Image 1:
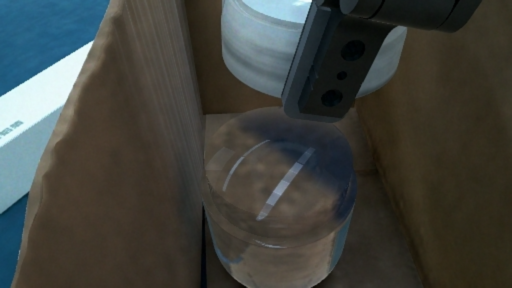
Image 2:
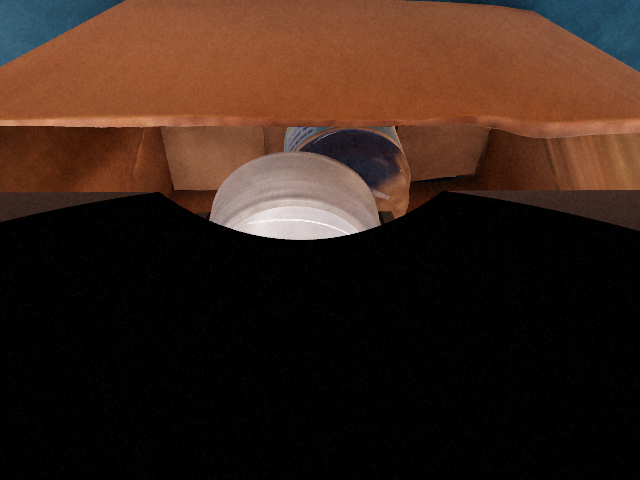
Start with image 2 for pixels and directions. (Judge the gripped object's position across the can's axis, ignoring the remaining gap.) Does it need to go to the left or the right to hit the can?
right
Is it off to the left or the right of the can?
left
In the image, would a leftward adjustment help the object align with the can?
No
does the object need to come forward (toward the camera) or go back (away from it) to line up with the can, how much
back, 18.7 mm
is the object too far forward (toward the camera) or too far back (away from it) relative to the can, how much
too far forward, 18.7 mm
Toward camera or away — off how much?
18.7 mm toward the camera.
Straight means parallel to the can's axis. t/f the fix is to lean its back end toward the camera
false
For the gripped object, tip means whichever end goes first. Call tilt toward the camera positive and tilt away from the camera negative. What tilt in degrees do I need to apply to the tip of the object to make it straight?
+3°
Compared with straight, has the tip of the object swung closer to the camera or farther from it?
farther
